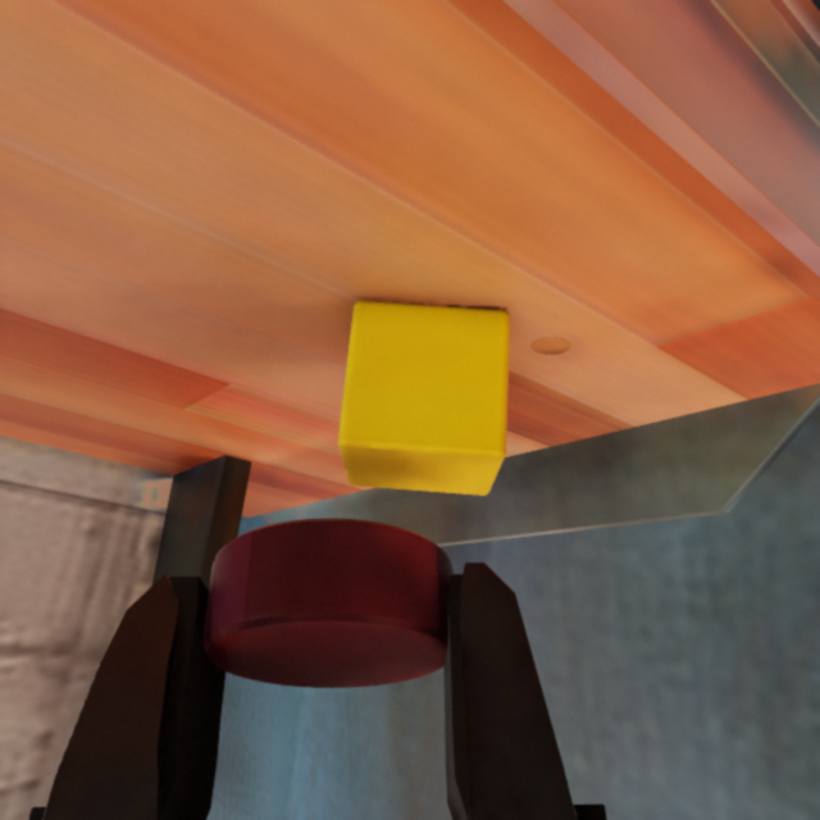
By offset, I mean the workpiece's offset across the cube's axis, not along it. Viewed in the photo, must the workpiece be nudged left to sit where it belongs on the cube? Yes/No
No
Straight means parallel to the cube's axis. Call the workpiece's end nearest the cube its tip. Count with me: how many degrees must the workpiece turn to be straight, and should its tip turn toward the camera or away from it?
13.8 degrees, toward the camera.
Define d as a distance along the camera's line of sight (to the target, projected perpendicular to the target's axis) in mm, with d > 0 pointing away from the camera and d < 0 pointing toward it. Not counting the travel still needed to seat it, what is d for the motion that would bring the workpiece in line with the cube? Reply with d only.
3.4
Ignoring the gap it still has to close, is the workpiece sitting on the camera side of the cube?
Yes
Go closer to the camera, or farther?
Farther.
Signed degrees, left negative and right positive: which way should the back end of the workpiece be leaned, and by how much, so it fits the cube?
-4.6°
